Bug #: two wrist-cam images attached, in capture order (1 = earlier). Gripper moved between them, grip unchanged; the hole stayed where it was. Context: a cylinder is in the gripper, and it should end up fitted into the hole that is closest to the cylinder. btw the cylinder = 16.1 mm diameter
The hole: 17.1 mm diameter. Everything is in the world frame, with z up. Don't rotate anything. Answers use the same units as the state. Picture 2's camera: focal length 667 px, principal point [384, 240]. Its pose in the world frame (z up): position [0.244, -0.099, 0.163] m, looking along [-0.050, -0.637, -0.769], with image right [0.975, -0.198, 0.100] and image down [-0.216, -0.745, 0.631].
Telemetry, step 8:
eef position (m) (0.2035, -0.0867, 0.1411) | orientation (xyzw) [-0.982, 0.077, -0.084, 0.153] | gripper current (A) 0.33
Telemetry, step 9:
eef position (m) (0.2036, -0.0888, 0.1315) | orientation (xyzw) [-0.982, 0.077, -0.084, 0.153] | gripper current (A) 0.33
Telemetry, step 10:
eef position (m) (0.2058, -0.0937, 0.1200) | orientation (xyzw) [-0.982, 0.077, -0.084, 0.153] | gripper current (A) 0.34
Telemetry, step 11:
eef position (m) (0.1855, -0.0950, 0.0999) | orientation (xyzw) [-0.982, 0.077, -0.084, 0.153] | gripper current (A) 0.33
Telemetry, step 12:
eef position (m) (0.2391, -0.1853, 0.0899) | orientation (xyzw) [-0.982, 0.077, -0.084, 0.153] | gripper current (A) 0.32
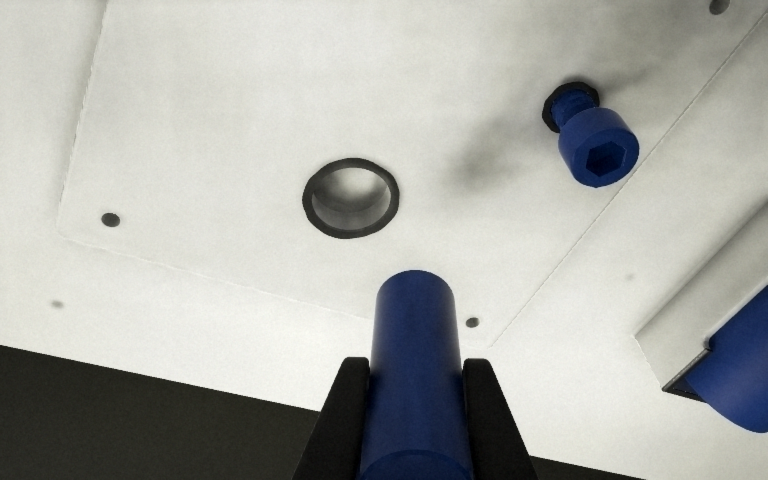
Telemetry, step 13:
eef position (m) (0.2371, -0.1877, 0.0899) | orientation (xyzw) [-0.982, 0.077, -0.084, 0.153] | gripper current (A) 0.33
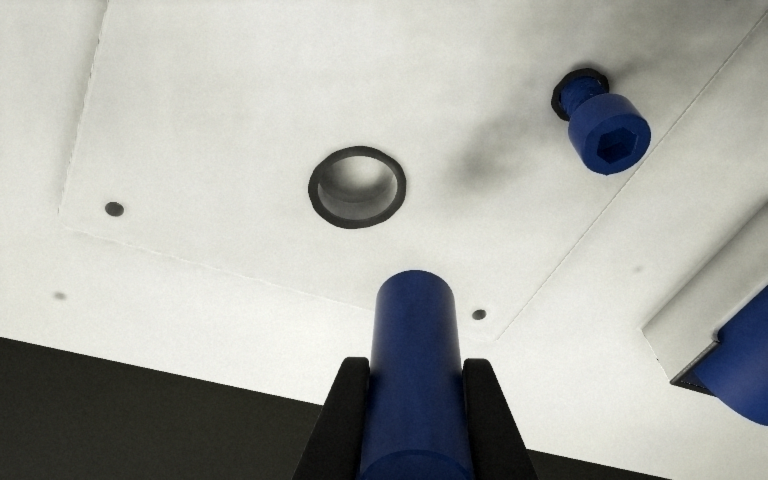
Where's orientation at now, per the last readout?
[-0.982, 0.077, -0.084, 0.153]
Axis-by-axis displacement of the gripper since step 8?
(0.0336, -0.1010, -0.0512)
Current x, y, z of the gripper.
(0.2371, -0.1877, 0.0899)
